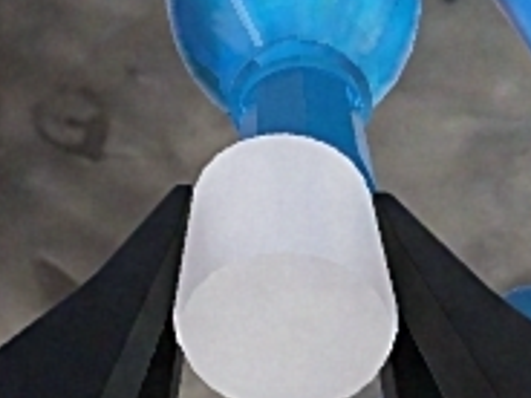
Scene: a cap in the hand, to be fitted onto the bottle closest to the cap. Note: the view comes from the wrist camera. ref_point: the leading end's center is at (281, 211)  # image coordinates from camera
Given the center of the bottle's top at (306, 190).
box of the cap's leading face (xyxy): [191, 133, 371, 281]
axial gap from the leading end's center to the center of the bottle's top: 8 mm
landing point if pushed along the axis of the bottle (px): (280, 177)
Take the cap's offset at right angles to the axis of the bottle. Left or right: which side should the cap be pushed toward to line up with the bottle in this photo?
right
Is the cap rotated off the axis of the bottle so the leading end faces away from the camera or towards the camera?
away
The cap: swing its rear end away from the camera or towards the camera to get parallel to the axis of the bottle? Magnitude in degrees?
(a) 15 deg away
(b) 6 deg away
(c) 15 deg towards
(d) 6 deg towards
b
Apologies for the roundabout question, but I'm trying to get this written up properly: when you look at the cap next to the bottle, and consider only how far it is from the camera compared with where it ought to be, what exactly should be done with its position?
Move it farther from the camera
